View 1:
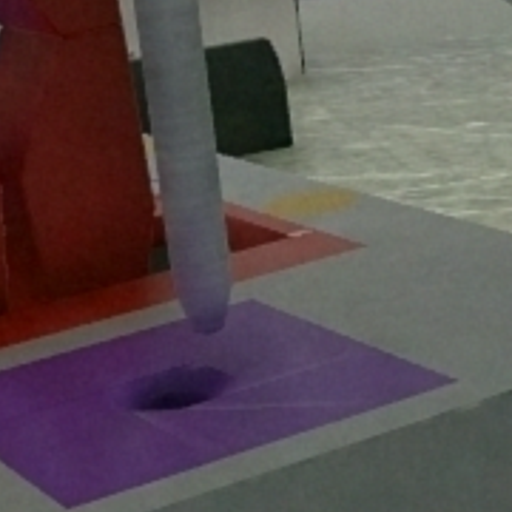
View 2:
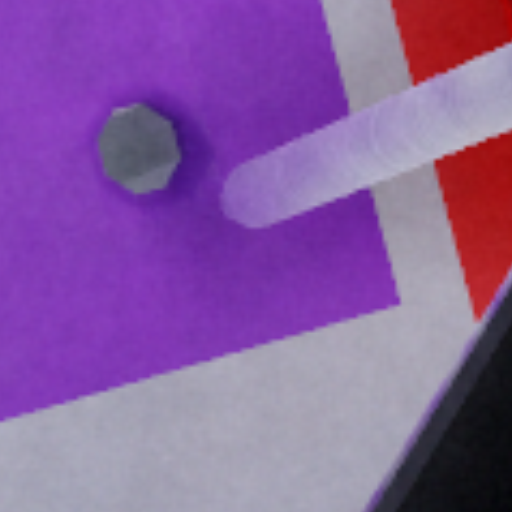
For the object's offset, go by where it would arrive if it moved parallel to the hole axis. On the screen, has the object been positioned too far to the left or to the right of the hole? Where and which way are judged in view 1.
It has been positioned too far to the right.
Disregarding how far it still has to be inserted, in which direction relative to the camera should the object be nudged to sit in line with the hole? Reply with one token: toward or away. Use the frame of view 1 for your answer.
toward
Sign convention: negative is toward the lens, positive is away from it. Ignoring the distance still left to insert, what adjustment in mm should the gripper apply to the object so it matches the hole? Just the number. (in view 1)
-6.6
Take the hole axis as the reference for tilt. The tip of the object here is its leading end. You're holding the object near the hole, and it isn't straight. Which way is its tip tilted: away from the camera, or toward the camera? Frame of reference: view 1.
away
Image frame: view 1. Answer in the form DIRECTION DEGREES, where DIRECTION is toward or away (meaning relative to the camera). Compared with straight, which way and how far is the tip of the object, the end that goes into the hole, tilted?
away 3
